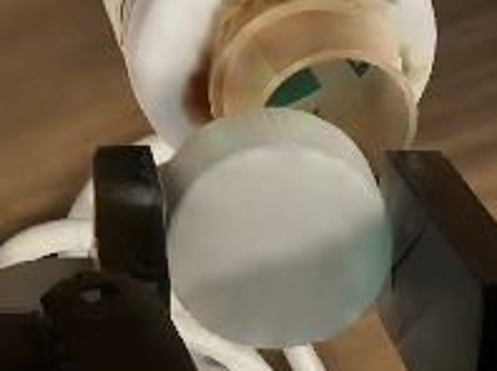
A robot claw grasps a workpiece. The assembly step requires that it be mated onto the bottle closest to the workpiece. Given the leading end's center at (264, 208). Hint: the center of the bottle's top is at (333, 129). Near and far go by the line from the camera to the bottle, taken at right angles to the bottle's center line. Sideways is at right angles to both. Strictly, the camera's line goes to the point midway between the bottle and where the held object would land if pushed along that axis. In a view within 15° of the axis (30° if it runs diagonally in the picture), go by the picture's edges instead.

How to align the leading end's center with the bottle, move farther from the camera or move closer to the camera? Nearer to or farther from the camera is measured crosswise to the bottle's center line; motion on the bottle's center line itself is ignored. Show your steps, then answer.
Leading end at (264, 208), bottle at (333, 129)
Gap along the axis ≈ 3.2 mm
Pushed straight on, it lands at (258, 194)
Its miss has a component of 25.3 px farther from the camera
Scale that way ≈ 6.82 px/mm
Offset = 25.3 / 6.82 = 3.7 mm
Answer: Closer
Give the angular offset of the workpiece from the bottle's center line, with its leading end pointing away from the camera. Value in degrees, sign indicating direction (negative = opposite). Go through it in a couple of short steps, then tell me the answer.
Leading end at (264, 208)
10 mm back along its center line: (277, 246)
If it were straight, that would be at (285, 254)
The difference has a component of 9.9 px closer to the camera
At about 7.11 px/mm, that's 9.9 / 7.11 = 1.4 mm
Its rear end leans asin(1.4 / 10) = 8° that way, so its leading end points farther from the camera
Answer: 8
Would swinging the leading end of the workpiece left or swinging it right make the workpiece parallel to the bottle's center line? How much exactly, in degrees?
Left, 3°
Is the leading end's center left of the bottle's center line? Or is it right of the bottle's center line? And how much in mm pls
Left, 11.9 mm
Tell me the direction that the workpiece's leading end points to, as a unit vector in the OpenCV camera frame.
[0.03, -0.30, 0.95]
